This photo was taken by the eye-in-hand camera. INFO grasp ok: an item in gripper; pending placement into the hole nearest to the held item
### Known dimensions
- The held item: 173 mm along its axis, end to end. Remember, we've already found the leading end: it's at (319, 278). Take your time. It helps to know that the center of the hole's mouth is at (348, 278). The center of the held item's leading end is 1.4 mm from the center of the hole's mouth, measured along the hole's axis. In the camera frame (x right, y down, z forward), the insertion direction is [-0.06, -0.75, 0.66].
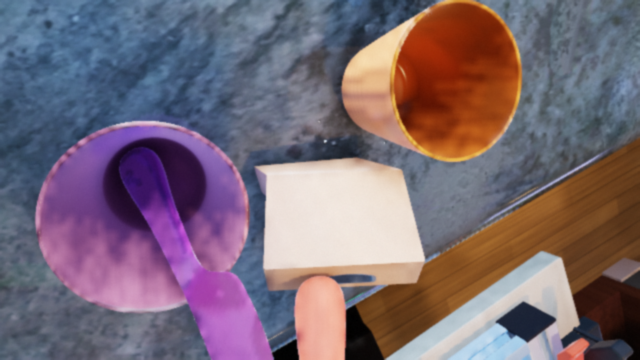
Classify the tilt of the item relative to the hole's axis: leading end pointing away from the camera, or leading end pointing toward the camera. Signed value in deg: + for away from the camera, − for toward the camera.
3
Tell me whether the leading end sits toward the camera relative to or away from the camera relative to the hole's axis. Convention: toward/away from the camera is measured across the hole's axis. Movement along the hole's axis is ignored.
toward
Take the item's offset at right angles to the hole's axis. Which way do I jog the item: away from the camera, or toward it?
away
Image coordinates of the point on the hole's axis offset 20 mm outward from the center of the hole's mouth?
(352, 319)
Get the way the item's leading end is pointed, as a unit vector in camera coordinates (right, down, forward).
[-0.04, -0.71, 0.70]
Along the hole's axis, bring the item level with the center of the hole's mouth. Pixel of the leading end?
(319, 275)
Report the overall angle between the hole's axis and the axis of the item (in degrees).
3
